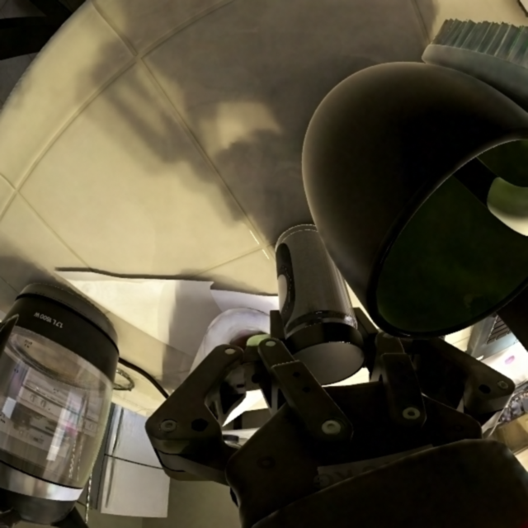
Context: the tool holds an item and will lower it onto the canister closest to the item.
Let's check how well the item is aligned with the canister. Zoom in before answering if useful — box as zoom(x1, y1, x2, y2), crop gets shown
zoom(270, 280, 390, 400)
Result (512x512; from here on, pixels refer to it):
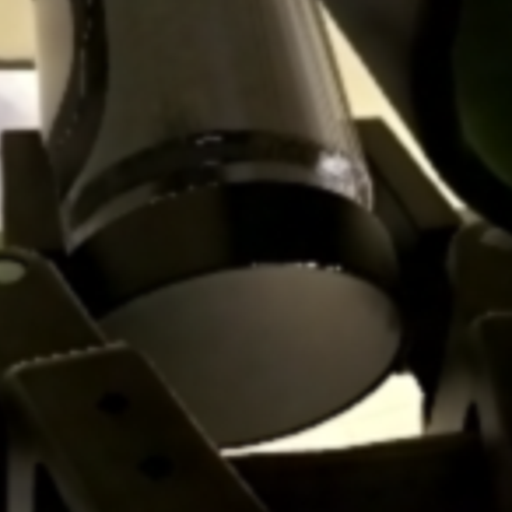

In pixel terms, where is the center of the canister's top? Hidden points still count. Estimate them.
(216,247)

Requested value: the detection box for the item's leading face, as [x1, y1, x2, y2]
[47, 178, 392, 382]

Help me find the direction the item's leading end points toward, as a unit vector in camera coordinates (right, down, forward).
[0.00, -0.60, 0.80]

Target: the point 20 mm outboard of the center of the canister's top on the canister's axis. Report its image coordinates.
(237,384)

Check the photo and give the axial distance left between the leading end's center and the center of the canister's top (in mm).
7

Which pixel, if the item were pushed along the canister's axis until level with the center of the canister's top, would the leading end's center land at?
(214,247)

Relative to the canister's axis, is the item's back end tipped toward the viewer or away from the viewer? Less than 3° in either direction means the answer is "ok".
toward

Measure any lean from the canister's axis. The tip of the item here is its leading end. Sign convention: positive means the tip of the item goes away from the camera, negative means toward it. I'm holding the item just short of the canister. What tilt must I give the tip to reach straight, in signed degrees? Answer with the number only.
-7
